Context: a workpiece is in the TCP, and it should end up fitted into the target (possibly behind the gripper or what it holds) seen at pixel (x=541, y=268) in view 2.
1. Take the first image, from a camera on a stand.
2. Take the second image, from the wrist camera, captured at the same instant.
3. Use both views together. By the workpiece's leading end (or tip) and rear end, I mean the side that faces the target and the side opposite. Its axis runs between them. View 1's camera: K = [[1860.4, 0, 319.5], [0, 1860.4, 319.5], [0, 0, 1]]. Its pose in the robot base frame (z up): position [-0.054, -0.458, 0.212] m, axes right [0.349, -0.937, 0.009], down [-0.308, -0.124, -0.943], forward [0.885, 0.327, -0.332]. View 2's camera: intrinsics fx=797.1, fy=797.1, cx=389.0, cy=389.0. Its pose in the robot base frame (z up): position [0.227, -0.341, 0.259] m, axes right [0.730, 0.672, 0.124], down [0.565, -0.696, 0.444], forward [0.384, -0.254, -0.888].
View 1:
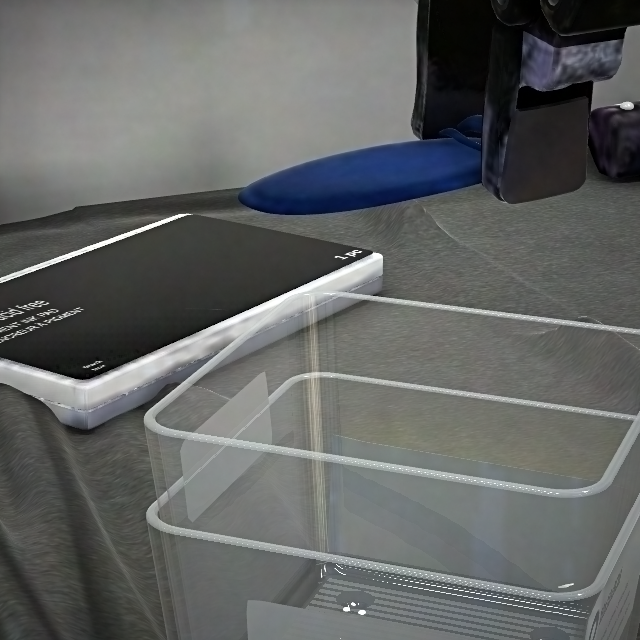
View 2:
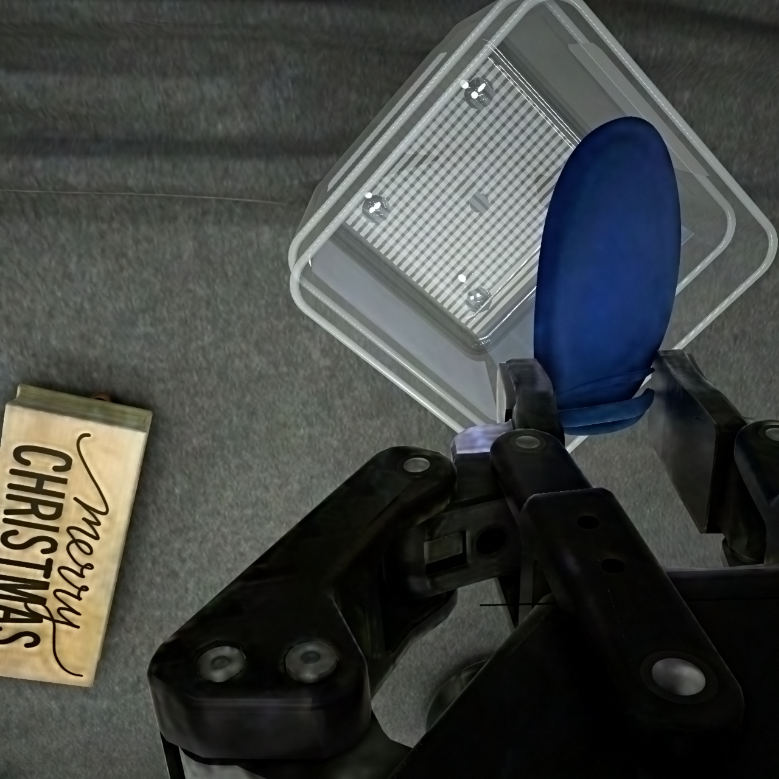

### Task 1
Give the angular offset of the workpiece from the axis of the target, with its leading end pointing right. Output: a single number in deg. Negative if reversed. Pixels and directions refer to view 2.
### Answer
8
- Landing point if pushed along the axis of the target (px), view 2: [537, 224]
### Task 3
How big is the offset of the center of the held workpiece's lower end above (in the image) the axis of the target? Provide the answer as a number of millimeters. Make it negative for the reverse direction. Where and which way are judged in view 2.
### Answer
12
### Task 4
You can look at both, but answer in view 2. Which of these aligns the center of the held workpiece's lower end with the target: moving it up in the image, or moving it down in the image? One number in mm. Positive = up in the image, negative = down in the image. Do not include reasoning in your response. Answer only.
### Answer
-12
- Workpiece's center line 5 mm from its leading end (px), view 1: [386, 153]
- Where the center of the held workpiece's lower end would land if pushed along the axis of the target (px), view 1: [383, 387]
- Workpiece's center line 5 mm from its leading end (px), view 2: [612, 290]
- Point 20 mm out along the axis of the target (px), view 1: [430, 292]
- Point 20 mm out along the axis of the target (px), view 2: [565, 293]
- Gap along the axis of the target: 48 mm
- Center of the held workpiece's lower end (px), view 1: [387, 175]
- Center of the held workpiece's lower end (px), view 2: [605, 285]
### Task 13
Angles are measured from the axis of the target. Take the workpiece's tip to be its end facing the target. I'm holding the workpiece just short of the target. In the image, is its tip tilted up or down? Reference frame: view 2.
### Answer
Down
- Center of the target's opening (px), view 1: [427, 377]
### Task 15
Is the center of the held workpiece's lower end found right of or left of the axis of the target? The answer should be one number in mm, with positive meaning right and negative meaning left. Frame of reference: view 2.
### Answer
-2
